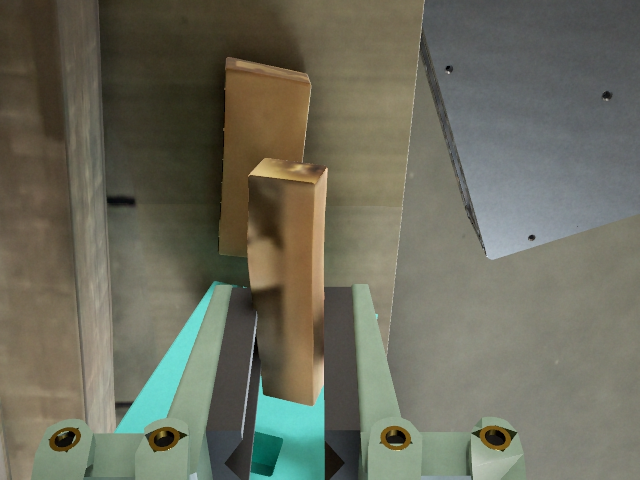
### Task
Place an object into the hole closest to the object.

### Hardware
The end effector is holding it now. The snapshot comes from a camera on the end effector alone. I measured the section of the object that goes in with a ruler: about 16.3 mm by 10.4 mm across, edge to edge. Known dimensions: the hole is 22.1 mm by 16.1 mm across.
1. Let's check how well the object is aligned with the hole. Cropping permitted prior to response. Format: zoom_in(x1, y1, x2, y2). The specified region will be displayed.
zoom_in(110, 150, 440, 480)
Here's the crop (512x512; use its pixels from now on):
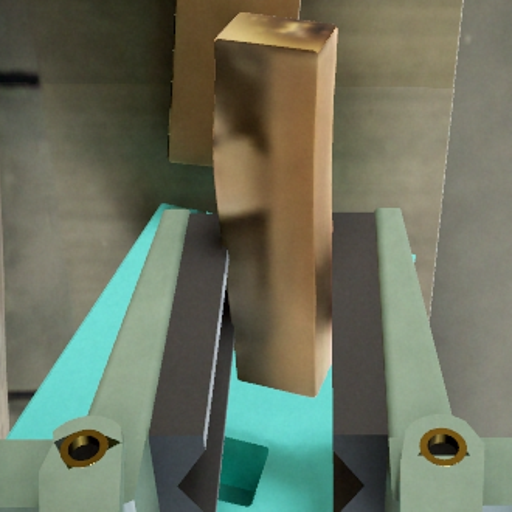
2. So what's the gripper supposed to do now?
Tilt the object's rear end 6° right and 3° away from the camera, pivoting on its leading end. Turn it 8° counterclockwise, as seen from its rear end. Move the object 13.5 mm left. Then push it straight in.
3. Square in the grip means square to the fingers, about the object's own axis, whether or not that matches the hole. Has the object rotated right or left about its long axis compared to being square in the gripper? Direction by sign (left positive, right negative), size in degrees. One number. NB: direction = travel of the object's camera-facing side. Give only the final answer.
20
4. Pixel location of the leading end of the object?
(285, 372)
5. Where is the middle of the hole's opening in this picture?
(208, 463)
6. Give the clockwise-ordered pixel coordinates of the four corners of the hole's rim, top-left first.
(169, 422), (271, 446), (250, 508), (140, 481)
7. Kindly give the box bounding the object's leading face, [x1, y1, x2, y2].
[234, 344, 335, 403]
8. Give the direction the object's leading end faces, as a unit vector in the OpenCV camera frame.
[0.01, 0.84, 0.54]
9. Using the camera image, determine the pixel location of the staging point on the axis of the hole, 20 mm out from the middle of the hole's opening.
(212, 388)
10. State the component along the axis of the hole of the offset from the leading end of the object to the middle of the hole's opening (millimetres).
25.0 mm
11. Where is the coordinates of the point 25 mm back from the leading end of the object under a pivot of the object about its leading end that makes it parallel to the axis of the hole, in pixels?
(296, 265)
